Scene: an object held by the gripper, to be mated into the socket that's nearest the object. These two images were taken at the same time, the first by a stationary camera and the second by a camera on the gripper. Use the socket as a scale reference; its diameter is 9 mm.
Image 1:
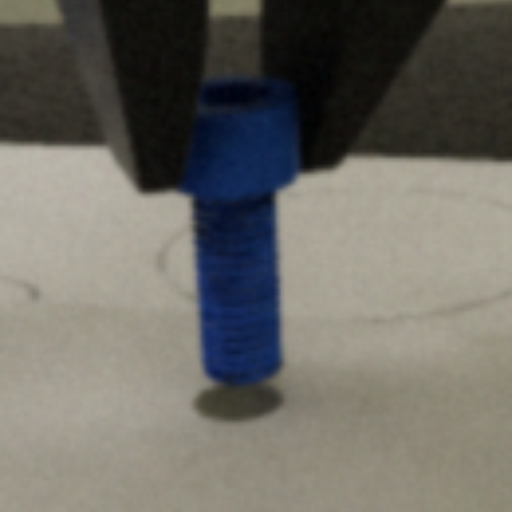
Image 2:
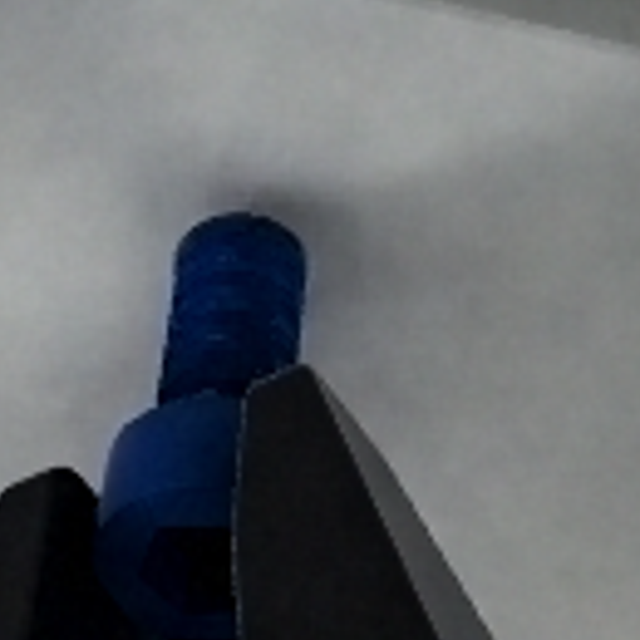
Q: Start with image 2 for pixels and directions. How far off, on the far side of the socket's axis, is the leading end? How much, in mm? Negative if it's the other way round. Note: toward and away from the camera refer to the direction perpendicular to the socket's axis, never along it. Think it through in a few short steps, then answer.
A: Image 2: leading end at (242, 265), socket at (242, 273)
Image 1: leading end at (242, 366), socket at (238, 400)
Let g be the gap along the axis, d the offset away from image 2's camera, and s the offset to the right in image 2
s ≈ -0.1 mm
In image 2 it looks -0.5 mm out along the axis: 0.57 g + 0.82 d = -0.5
In image 1 it looks 3.5 mm out along the axis: 0.9 g - 0.41 d - 0.13 s = 3.5
Solving: g = 2.7 mm, d = -2.5 mm
So: -2.5
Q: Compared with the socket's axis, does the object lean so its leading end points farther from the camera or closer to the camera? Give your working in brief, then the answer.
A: If it were straight, the object would be seen about 35° from end-on
It's seen about 38° from end-on
Its rear end leans 38 - 35 = 3° farther from the camera, so its leading end points closer to the camera
So: closer
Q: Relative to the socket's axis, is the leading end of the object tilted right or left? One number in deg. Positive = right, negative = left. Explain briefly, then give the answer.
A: Leading end at (242, 265)
20 mm back along its center line: (216, 473)
If it were straight, that would be at (208, 458)
The difference has a component of 10.0 px right
At about 17.06 px/mm, that's 10.0 / 17.06 = 0.6 mm
Its rear end leans asin(0.6 / 20) = 2° that way, so its leading end points left
So: -2
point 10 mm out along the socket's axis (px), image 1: (231, 308)
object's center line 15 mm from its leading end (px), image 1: (235, 228)
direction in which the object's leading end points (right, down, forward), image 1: [0.05, 0.85, 0.52]
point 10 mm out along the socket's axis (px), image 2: (226, 363)
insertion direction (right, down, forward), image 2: [0.14, -0.60, 0.79]
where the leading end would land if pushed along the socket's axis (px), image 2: (246, 242)
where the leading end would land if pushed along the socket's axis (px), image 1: (243, 390)
